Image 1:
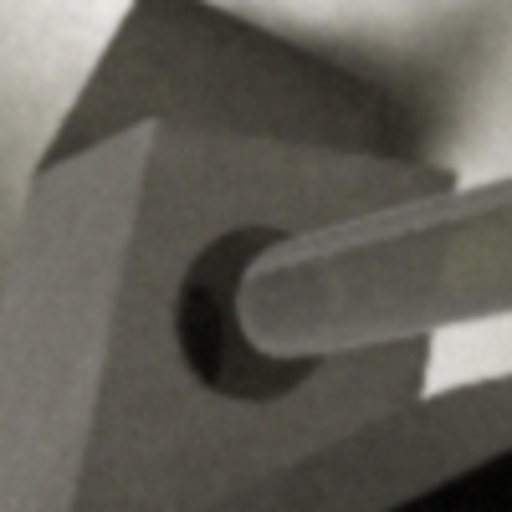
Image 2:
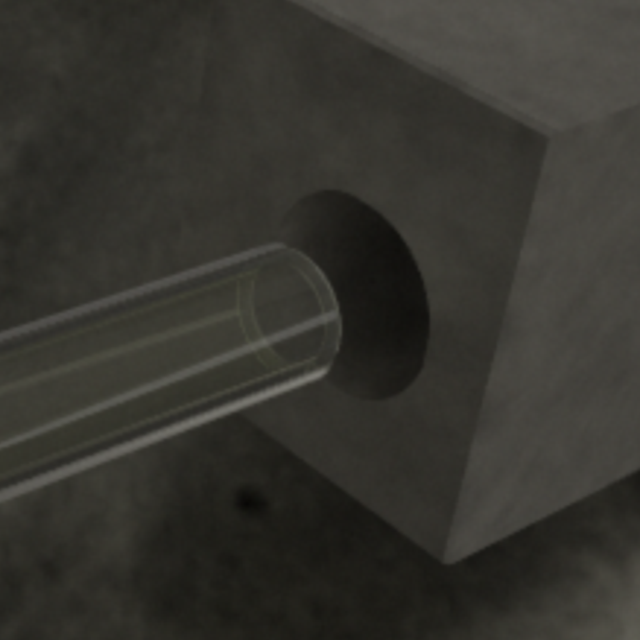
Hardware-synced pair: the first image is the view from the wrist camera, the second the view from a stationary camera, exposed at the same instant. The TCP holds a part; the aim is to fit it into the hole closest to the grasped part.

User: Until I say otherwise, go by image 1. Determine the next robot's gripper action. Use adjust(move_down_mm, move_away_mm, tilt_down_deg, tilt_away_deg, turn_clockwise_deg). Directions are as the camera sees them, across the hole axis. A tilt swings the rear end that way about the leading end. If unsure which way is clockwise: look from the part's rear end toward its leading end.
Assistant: adjust(0.2, -1.8, -1, 0, 0)

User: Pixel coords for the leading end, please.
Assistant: (288, 300)

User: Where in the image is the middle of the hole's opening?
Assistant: (256, 312)

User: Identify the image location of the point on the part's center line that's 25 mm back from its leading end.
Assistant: (388, 275)

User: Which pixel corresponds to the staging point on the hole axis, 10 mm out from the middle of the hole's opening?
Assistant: (293, 301)

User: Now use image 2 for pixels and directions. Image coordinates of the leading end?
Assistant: (292, 311)

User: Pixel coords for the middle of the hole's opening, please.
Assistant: (348, 296)

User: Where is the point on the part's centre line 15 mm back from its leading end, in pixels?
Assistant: (134, 368)

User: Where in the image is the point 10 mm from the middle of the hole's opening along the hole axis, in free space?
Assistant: (247, 335)

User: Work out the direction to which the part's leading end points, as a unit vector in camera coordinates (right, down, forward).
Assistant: [0.80, -0.26, 0.54]

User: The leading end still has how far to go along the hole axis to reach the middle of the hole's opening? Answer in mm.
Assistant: 4.0 mm

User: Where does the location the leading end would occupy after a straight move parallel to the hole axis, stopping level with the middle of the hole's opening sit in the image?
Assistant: (331, 296)

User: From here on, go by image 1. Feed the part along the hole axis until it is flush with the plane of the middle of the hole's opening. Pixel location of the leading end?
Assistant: (273, 305)
